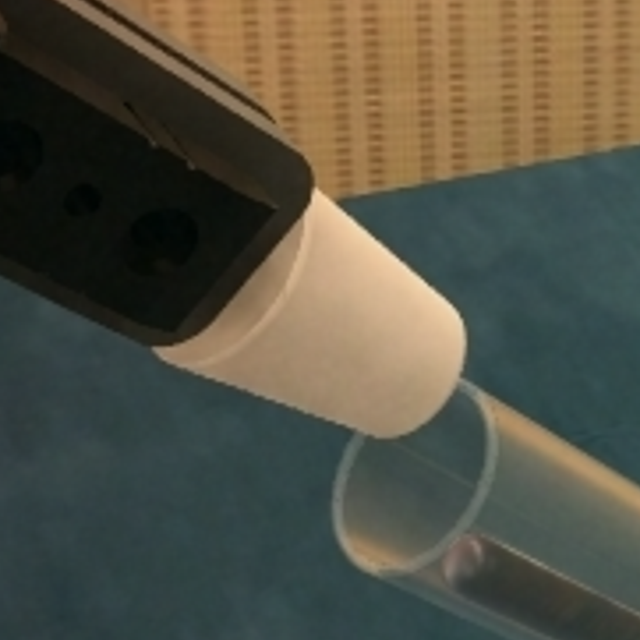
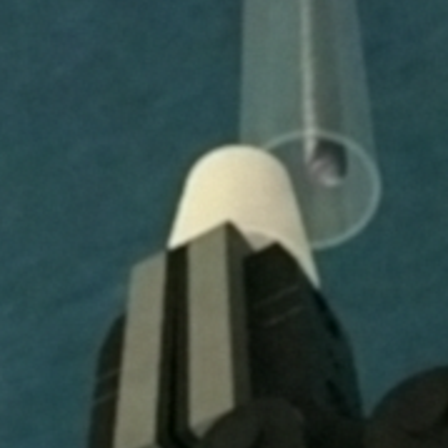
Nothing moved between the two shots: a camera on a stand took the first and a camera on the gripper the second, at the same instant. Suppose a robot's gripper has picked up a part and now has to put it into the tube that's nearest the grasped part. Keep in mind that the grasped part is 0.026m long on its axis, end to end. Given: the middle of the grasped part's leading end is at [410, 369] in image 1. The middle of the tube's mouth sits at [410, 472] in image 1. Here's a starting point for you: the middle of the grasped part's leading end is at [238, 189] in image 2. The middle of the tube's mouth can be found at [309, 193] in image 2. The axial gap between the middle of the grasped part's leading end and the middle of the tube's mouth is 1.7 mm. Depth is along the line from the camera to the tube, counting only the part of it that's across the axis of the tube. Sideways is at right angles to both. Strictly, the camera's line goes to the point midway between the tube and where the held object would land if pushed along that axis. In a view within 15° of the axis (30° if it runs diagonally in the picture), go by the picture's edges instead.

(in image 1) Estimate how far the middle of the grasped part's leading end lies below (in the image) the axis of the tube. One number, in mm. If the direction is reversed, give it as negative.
-9
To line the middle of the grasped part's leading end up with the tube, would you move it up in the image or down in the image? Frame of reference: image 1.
Down
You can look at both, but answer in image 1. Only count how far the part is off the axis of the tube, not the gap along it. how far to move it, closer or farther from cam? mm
closer, 6 mm
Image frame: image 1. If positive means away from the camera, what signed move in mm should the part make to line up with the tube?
-6 mm
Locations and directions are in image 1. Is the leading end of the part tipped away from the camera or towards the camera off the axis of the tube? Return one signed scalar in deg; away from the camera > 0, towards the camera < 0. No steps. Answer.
0
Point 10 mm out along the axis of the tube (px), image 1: [340, 434]
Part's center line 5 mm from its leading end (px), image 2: [238, 207]
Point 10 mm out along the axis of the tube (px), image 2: [311, 231]
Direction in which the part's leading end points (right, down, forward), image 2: [0.04, -0.64, 0.76]
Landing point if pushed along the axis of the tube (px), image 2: [238, 183]
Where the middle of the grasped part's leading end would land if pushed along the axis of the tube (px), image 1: [421, 376]
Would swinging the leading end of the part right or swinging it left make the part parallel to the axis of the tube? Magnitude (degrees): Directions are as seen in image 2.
Right, 1°
